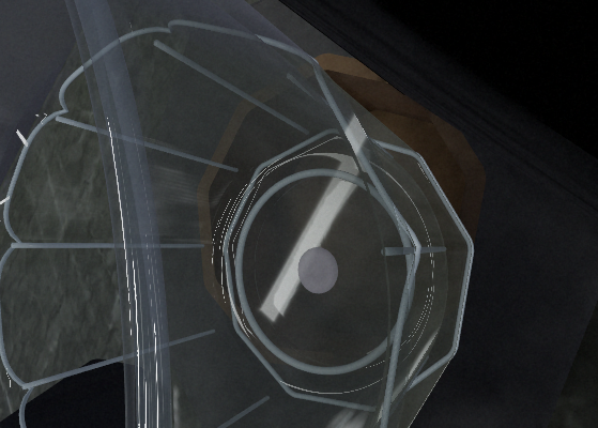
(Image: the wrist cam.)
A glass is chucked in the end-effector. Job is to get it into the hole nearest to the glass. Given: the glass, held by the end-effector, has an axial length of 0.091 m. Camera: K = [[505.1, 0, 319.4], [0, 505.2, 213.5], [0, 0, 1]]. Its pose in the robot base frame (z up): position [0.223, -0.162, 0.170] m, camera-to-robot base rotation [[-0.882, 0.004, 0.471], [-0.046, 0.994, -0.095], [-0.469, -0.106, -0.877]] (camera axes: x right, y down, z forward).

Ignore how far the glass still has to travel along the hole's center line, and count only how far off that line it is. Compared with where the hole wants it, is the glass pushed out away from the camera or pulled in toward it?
Pulled in

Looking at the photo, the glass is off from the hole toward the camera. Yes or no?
Yes

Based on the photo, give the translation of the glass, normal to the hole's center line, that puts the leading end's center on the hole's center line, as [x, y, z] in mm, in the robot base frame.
[8.0, -14.0, 0.0]

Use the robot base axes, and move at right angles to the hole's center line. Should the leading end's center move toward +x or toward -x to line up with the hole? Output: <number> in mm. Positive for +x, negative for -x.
8

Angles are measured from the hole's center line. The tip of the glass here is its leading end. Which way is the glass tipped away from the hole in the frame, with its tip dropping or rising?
rising

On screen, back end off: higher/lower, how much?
Lower, 4°

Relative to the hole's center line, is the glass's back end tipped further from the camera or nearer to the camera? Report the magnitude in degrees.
1° further

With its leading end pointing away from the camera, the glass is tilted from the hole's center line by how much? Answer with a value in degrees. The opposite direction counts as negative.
-1

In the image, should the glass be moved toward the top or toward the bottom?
Top

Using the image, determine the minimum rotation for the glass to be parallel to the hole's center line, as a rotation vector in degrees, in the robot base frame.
[4, -1, 0]
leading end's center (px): (334, 268)
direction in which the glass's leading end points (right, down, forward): [0.49, 0.03, 0.87]
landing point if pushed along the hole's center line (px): (345, 268)
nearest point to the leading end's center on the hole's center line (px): (307, 207)
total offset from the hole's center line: 16 mm
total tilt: 4°
